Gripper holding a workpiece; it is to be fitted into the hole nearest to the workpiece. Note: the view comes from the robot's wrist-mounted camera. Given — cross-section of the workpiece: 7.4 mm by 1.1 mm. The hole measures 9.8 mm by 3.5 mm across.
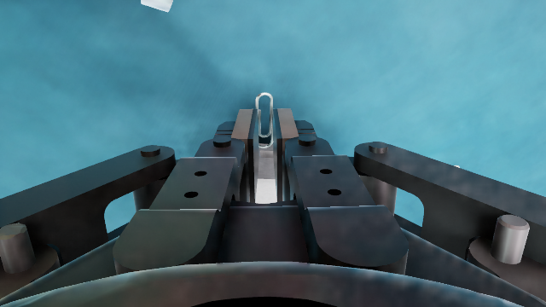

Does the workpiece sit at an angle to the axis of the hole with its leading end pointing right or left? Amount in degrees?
Right, 13°
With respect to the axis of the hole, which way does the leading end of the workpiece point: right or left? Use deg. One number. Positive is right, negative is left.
13
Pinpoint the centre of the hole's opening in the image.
(271, 154)
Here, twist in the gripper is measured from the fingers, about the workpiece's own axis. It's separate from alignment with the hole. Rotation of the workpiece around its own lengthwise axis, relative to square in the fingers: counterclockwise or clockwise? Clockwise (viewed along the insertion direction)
Counterclockwise
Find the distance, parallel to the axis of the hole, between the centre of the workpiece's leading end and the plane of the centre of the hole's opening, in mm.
3.0 mm
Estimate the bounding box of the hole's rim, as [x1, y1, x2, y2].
[259, 150, 282, 157]
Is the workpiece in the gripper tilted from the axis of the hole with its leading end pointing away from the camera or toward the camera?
Toward
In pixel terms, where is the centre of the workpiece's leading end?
(264, 147)
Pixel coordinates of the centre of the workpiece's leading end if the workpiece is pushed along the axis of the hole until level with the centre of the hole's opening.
(262, 152)
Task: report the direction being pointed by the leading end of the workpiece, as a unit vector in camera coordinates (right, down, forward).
[-0.04, 0.71, 0.71]
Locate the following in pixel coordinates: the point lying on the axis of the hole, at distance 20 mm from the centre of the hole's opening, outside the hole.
(283, 123)
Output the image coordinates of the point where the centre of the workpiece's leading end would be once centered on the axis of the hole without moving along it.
(273, 149)
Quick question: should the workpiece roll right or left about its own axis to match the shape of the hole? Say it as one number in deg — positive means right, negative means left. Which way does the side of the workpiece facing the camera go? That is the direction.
0
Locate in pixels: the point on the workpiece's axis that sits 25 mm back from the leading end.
(265, 99)
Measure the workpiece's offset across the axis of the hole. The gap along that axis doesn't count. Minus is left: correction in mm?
3.7 mm
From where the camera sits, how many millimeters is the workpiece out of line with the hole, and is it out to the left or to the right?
3.7 mm, to the left
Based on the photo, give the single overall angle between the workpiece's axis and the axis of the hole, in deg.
14°
